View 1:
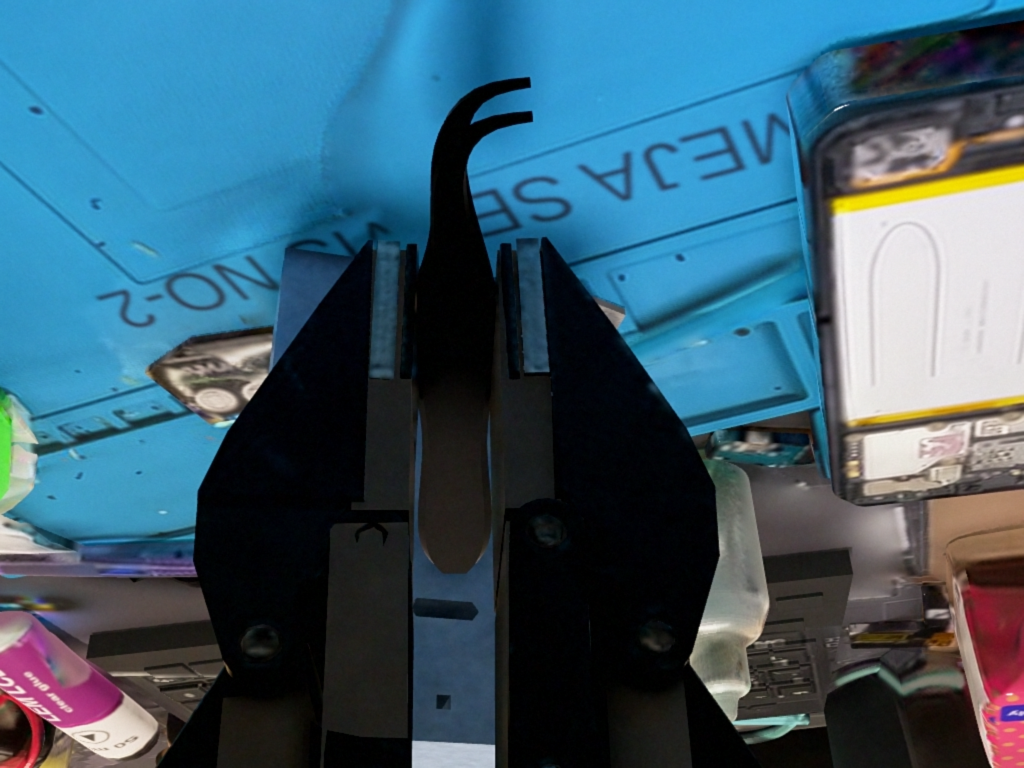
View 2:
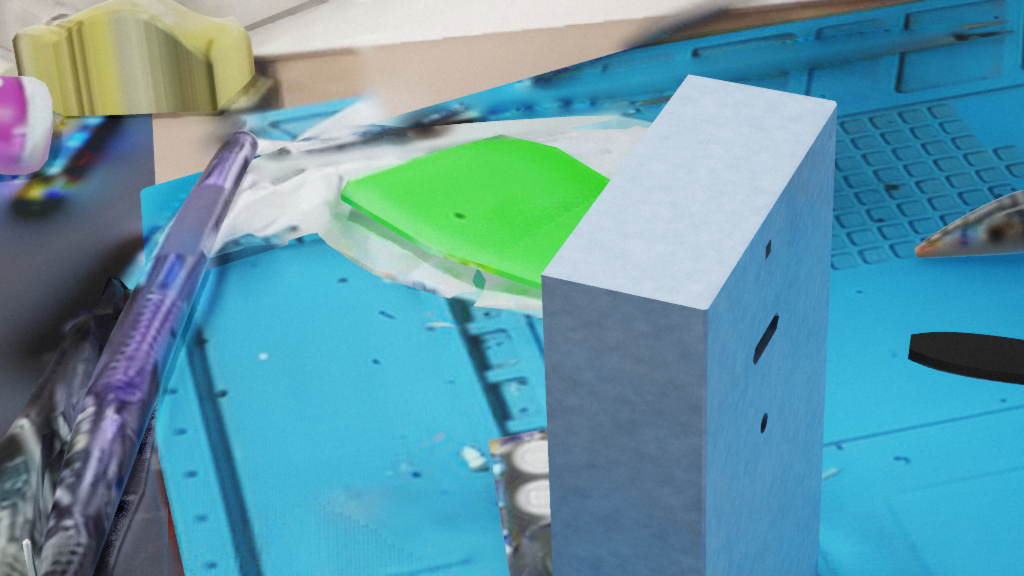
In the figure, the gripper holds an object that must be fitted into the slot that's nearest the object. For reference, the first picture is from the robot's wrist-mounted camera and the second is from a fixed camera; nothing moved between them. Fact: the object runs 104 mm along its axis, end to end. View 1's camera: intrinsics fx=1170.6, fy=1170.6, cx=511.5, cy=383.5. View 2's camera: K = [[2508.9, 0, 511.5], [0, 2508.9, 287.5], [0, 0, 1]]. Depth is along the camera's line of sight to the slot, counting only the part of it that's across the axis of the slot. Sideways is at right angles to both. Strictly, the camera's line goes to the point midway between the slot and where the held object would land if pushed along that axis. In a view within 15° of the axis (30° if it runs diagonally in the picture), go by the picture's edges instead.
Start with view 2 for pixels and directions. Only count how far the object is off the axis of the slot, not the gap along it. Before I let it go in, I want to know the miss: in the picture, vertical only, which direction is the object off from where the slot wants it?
Up

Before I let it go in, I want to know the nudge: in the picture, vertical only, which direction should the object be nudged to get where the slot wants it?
Down

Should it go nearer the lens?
Yes

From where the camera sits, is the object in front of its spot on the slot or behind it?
behind

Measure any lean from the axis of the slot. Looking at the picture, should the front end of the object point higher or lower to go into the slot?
higher

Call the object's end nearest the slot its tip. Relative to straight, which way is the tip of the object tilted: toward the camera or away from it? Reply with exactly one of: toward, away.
toward

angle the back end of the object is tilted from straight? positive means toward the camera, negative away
-12°
